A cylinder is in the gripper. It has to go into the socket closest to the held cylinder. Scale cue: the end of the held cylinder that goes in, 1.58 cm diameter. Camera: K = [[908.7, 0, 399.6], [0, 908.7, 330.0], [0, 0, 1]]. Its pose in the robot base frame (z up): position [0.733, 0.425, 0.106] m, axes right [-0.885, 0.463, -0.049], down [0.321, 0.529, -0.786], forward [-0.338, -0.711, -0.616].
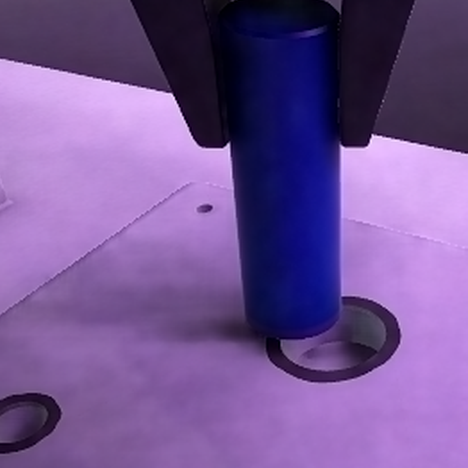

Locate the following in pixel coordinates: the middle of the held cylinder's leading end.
[293, 311]

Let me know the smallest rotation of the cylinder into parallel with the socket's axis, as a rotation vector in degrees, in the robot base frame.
[3, 4, 0]

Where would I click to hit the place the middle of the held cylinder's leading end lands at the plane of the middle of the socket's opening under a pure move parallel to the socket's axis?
[294, 321]

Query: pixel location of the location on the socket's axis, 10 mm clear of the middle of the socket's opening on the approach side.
[327, 285]

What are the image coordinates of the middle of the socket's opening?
[333, 336]

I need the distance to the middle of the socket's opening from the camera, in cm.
14.7 cm

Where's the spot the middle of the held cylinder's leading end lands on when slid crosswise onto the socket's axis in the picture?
[332, 326]

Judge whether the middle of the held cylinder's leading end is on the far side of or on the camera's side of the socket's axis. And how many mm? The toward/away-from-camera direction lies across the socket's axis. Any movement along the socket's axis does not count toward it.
Far side, 5.4 mm

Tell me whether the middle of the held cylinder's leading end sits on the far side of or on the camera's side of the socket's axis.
Far side

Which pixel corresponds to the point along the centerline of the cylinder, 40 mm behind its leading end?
[283, 80]

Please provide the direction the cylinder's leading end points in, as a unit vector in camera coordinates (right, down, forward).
[-0.04, 0.78, 0.63]

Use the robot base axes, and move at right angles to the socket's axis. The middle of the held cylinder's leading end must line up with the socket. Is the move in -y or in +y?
+y

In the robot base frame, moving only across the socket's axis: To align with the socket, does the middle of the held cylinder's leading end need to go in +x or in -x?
-x

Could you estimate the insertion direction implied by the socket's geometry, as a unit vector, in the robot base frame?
[0.00, 0.00, -1.00]

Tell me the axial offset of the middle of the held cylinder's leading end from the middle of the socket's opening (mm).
1.9 mm

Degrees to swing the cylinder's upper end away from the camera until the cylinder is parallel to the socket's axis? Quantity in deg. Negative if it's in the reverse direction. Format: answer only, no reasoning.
1.8

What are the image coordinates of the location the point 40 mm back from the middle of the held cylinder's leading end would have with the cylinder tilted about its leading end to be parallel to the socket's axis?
[257, 78]

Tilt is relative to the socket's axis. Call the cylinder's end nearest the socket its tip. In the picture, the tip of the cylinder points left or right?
left

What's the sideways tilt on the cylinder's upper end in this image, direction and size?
Right, 4.9°

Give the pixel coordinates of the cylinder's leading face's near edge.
[296, 342]

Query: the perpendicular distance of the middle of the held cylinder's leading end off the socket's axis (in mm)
8.0 mm
